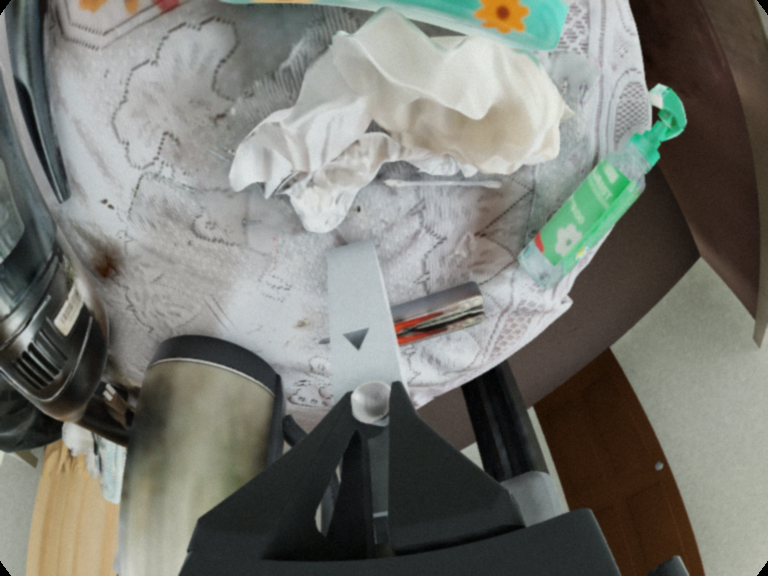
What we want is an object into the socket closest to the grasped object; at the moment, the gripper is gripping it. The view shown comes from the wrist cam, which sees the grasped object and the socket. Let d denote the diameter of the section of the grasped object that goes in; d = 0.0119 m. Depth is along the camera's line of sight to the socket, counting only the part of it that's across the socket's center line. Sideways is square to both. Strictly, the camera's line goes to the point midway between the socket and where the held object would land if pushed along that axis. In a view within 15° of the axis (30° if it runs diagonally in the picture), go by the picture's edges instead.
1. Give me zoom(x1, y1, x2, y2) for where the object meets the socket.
zoom(300, 350, 450, 500)
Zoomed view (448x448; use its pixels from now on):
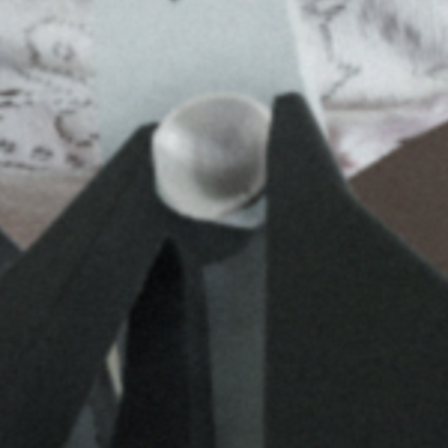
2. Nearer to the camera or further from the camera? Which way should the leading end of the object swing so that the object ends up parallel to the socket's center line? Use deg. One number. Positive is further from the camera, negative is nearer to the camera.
-2
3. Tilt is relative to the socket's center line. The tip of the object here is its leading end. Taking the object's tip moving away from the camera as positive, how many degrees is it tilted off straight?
2°
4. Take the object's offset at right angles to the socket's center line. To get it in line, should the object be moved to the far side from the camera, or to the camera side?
To the far side from the camera, 3.7 mm.
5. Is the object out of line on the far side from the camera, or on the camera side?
On the camera side, 3.7 mm.
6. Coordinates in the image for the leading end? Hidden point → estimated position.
(251, 207)
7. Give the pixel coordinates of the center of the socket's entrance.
(201, 209)
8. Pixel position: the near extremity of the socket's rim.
(230, 257)
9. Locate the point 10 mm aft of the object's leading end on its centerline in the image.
(233, 180)
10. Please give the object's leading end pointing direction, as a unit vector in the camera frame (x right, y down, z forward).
[0.21, 0.67, 0.71]
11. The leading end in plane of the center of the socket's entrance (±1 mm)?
Yes
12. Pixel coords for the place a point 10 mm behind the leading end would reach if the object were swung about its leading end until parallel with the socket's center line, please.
(233, 176)
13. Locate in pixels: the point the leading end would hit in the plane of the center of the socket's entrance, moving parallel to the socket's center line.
(252, 209)
